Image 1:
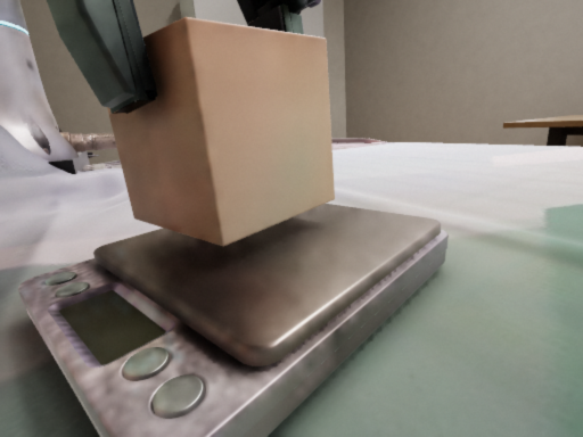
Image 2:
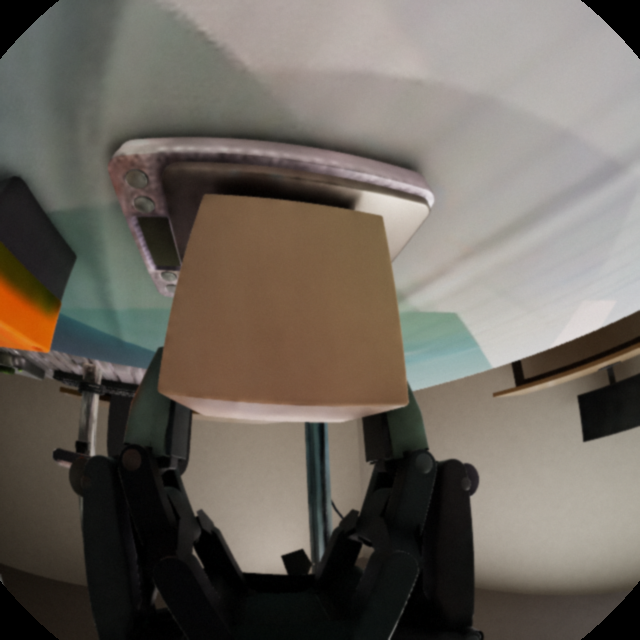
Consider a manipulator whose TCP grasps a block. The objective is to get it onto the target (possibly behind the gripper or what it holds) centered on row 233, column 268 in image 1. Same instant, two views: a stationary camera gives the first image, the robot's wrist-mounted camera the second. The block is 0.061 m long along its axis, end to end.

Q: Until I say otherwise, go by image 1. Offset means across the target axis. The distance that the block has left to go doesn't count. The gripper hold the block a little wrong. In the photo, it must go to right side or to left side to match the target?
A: Right side

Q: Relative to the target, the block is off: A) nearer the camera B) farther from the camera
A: B

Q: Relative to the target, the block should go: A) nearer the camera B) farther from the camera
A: A
